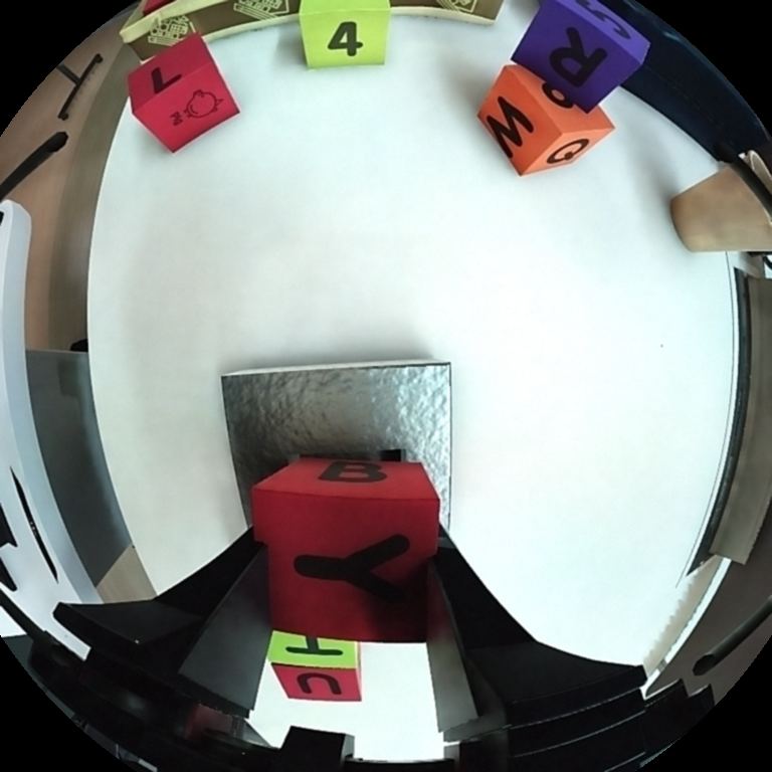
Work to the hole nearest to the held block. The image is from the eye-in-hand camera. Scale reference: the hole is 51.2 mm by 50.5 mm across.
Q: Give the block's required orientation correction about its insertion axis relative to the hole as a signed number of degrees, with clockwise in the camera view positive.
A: -5°

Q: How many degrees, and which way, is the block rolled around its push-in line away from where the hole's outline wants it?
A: 5° clockwise.

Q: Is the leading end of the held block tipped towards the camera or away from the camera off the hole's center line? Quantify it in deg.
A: 10° away
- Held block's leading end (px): (359, 516)
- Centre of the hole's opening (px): (350, 504)
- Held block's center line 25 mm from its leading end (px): (353, 541)
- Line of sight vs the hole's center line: 29°
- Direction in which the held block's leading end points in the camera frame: [0.01, 0.05, 1.00]
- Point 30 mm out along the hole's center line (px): (348, 543)
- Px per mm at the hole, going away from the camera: 1.9
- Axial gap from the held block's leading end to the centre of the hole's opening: 9 mm
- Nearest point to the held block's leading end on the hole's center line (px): (350, 515)
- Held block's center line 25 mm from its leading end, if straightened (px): (359, 552)
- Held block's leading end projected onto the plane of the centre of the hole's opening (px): (359, 506)
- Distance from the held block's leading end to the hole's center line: 4 mm
